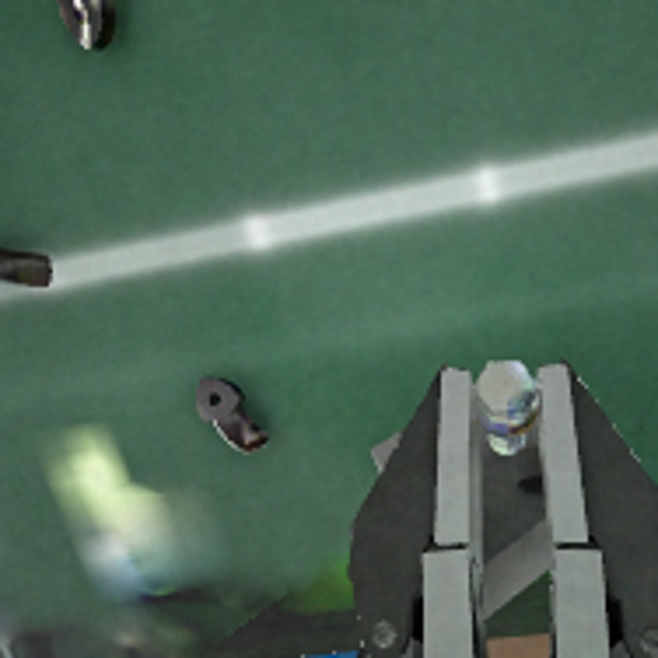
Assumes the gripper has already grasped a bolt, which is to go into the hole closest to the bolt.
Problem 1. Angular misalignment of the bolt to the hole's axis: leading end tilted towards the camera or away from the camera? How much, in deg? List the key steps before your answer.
If it were straight, the bolt would be seen about 32° from end-on
It's seen about 21° from end-on
Its tail end leans 32 - 21 = 11° towards the camera, so its leading end points away from the camera
=> 11 degrees away
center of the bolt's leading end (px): [507, 437]
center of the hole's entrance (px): [537, 469]
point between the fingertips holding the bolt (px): [506, 402]
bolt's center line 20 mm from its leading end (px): [505, 406]
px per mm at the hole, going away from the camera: 3.2
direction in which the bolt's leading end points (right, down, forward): [0.10, 0.52, 0.85]
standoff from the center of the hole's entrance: 17.6 mm
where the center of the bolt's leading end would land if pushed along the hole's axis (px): [509, 470]
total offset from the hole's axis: 8.0 mm
